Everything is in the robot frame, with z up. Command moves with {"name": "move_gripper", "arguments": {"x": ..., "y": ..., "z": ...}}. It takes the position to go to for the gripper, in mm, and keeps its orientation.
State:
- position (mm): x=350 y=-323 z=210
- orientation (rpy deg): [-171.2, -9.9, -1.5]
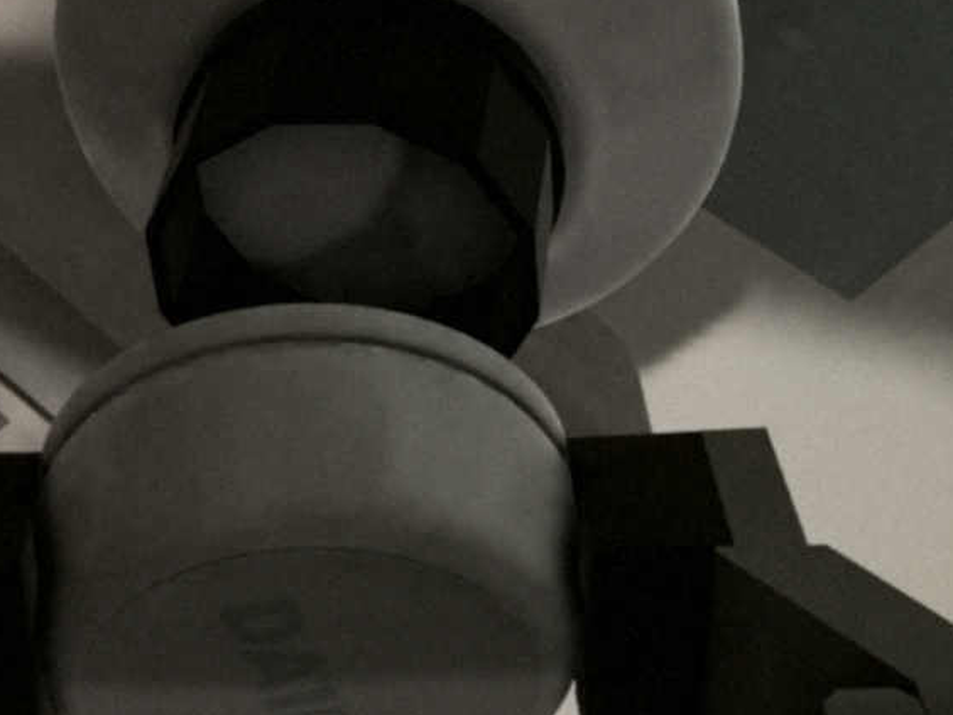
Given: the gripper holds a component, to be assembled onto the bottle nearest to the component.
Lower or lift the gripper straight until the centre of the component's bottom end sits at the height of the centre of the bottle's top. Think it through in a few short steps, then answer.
Now at x=350 y=-323 z=210
Move by x=0 y=0 z=-29
x: 350 + 0 = 350
y: -323 + 0 = -323
z: 210 - 29 = 181
So: {"name": "move_gripper", "arguments": {"x": 350, "y": -323, "z": 181}}
